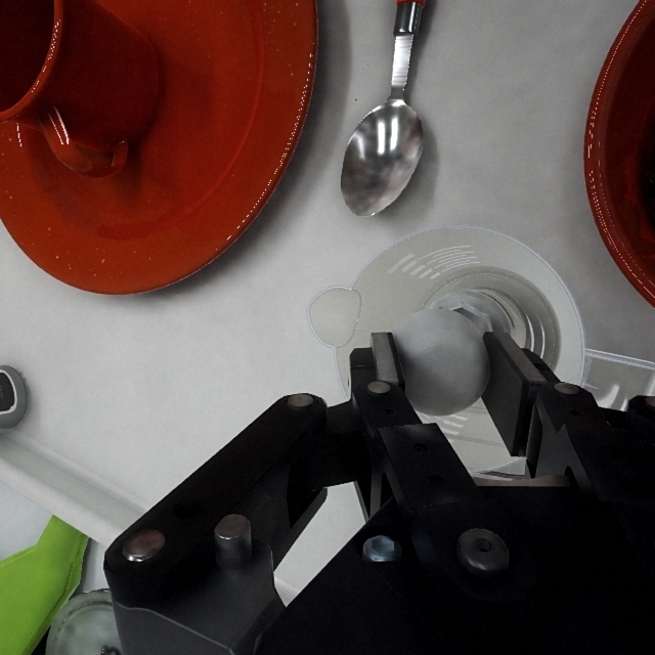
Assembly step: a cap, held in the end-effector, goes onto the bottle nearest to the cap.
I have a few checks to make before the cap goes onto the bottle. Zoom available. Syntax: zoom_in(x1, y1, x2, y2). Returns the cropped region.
zoom_in(350, 250, 510, 410)
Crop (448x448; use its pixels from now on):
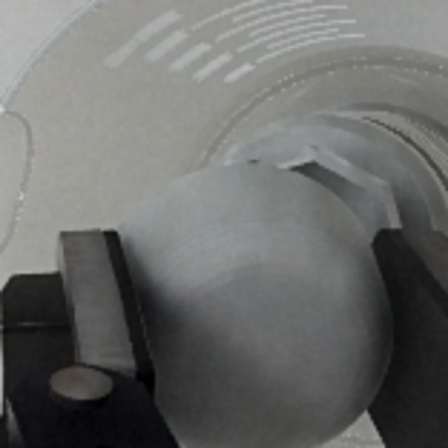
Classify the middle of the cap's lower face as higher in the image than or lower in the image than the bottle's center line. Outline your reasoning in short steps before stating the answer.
Leading end at [235, 296], bottle at [294, 246]
Gap along the axis ≈ 25.5 mm
Pushed straight on, it lands at [277, 283]
Its miss has a component of 37.2 px down in the image
Scale that way ≈ 7.69 px/mm
Offset = 37.2 / 7.69 = 4.8 mm
Final answer: Lower
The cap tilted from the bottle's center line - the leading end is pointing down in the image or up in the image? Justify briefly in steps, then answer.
Leading end at [235, 296]
10 mm back along its center line: [251, 334]
If it were straight, that would be at [215, 302]
The difference has a component of 31.8 px down in the image
At about 9.22 px/mm, that's 31.8 / 9.22 = 3.4 mm
Its rear end leans asin(3.4 / 10) = 20° that way, so its leading end points up in the image
Final answer: Up
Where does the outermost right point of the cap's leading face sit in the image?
[377, 277]
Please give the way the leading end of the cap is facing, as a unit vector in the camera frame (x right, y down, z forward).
[0.01, -0.36, 0.93]
